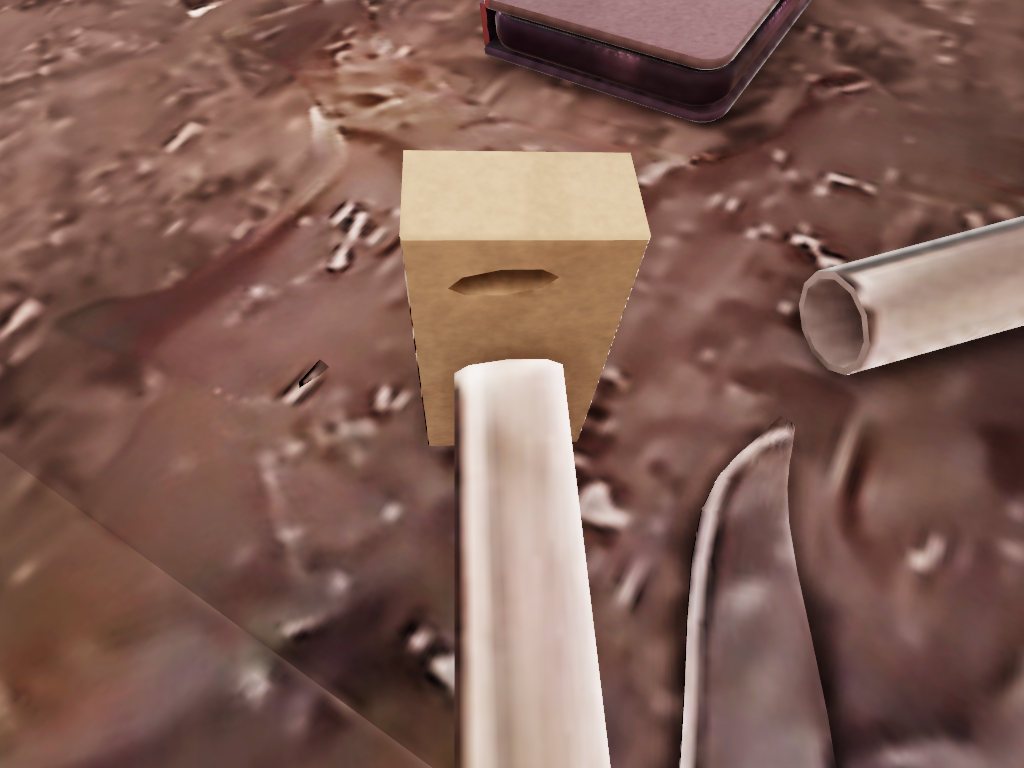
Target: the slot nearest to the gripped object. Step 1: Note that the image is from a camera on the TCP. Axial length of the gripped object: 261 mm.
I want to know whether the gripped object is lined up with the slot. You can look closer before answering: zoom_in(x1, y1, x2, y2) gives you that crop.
zoom_in(260, 218, 810, 768)
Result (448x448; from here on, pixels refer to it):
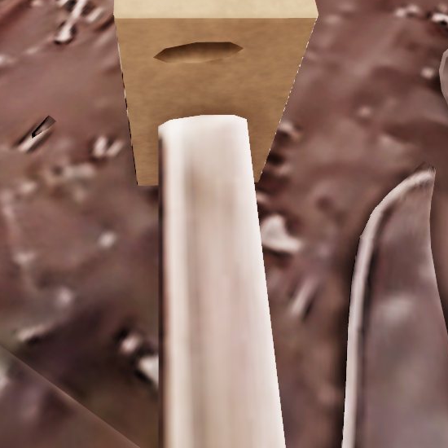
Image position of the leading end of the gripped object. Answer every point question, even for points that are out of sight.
x=202, y=122
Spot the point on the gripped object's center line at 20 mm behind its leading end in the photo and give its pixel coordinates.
x=209, y=244
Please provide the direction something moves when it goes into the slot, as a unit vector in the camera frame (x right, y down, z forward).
[-0.06, -0.86, 0.51]
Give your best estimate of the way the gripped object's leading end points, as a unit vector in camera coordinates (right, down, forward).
[-0.05, -0.84, 0.54]
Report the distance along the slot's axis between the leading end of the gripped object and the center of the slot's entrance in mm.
11.5 mm
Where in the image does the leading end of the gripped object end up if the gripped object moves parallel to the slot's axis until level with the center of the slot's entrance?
x=198, y=65
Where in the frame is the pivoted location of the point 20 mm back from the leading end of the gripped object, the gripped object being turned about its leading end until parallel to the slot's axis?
x=210, y=245
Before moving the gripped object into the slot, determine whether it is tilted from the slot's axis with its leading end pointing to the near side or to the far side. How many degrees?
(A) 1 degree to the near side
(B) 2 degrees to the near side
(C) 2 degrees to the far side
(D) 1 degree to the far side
C
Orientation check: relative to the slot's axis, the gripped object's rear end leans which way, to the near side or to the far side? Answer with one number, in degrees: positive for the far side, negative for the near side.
-2
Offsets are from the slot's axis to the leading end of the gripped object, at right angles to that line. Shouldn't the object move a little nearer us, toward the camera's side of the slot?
Yes
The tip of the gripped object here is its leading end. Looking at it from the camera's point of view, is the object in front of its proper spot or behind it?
behind
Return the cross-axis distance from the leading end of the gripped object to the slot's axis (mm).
3.4 mm
